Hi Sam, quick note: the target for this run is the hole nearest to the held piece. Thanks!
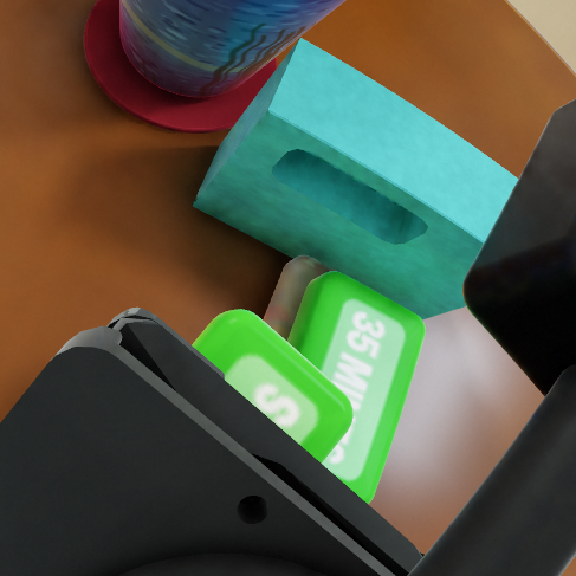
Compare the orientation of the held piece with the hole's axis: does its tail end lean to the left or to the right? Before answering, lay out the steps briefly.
Leading end at [297, 354]
10 mm back along its center line: [275, 381]
If it were straight, that would be at [285, 386]
The difference has a component of 10.9 px to the left
At about 3.52 px/mm, that's 10.9 / 3.52 = 3.1 mm
Its tail end leans asin(3.1 / 10) = 18° that way, so its leading end points to the right
So: left
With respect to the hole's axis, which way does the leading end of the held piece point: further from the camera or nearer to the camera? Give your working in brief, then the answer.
If it were straight, the held piece would be seen about 73° from end-on
It's seen about 80° from end-on
Its tail end leans 80 - 73 = 7° further from the camera, so its leading end points nearer to the camera
So: nearer
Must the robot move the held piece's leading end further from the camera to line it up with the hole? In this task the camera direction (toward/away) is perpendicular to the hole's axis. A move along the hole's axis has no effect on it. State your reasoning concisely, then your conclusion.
Leading end at [297, 354], hole at [350, 199]
Gap along the axis ≈ 60.7 mm
Pushed straight in, it lands at [358, 184]
Its miss has a component of 17.3 px nearer to the camera
Scale that way ≈ 1.58 px/mm
Offset = 17.3 / 1.58 = 10.9 mm
So: yes
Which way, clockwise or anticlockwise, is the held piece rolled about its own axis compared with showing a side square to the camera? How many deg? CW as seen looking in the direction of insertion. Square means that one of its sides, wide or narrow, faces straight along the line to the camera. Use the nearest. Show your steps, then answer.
Across its leading end, its midline runs from [241, 305] to [350, 402]
Square to the camera, that would run from [239, 308] to [354, 402]
So it's rolled about 13° clockwise
So: 13° clockwise
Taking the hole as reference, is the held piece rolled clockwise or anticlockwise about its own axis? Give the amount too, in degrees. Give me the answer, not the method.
2° anticlockwise
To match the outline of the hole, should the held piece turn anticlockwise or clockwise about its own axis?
clockwise
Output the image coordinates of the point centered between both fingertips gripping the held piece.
[207, 463]
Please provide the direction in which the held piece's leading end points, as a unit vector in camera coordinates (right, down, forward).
[0.64, -0.77, -0.01]
